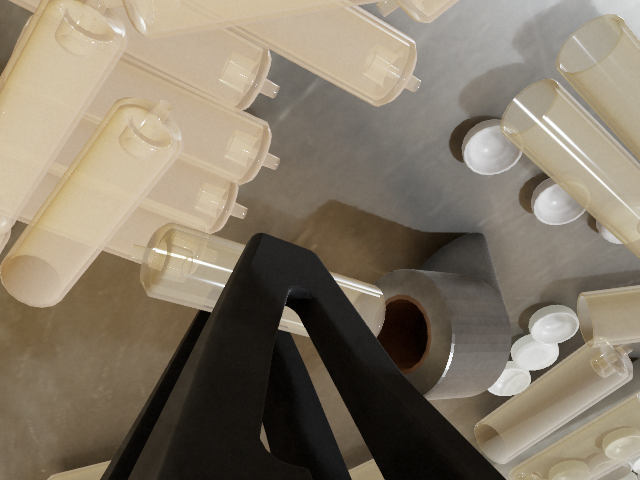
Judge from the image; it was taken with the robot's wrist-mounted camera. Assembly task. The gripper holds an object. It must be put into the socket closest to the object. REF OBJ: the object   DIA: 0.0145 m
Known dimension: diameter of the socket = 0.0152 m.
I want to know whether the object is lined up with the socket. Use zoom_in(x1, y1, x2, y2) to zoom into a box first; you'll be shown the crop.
zoom_in(190, 140, 520, 470)
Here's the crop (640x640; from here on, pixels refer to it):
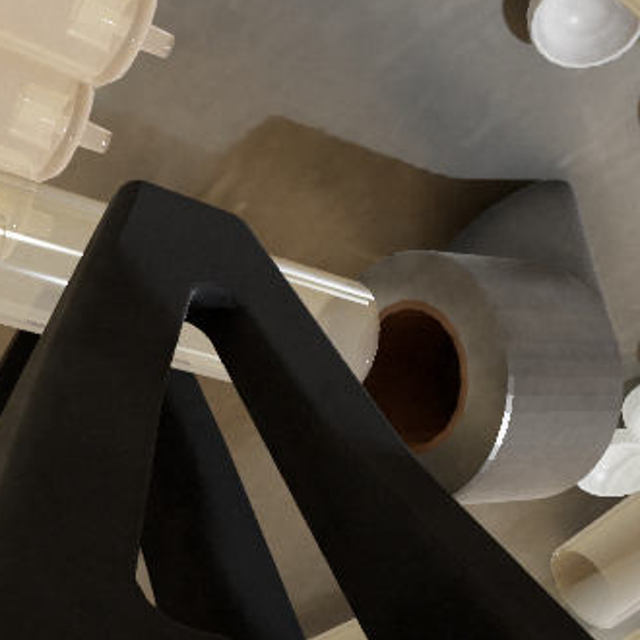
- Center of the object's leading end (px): (341, 344)
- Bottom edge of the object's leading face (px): (330, 407)
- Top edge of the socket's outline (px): (409, 308)
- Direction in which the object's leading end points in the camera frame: [0.83, 0.28, 0.49]
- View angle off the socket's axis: 42°
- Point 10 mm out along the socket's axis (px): (344, 376)
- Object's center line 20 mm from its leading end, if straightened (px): (204, 339)
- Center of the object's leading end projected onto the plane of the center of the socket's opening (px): (362, 344)

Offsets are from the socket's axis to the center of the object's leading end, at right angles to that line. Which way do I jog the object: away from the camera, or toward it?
toward

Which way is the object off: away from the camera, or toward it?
away

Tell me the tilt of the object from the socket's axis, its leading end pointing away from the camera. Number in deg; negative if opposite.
-9

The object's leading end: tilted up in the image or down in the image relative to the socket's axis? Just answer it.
Down

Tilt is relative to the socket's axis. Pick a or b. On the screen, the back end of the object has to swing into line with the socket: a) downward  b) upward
a
